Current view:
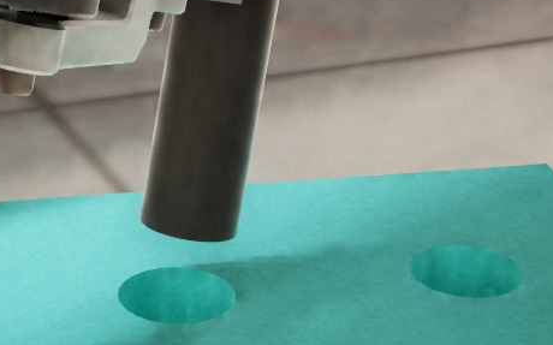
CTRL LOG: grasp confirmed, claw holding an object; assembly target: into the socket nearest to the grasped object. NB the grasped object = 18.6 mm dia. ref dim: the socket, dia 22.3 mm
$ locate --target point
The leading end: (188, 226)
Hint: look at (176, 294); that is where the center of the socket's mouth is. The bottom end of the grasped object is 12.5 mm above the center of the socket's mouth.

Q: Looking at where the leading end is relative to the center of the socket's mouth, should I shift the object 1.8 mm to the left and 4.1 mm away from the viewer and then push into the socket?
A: No. That move goes the wrong way. Swing the object's tail end 8 deg to the left and 10 deg toward the viewer, pivoting on its leading end. Move the object 1.8 mm to the left and 4.1 mm toward the viewer. Then guide it straight in.
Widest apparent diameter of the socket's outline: 118 px
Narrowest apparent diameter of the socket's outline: 57 px
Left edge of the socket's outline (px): (117, 293)
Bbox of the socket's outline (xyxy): [117, 267, 235, 324]
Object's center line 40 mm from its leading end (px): (223, 19)
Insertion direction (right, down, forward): [-0.03, 0.91, 0.42]
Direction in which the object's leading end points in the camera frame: [-0.16, 0.95, 0.25]
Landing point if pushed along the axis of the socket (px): (186, 284)
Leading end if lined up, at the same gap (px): (178, 236)
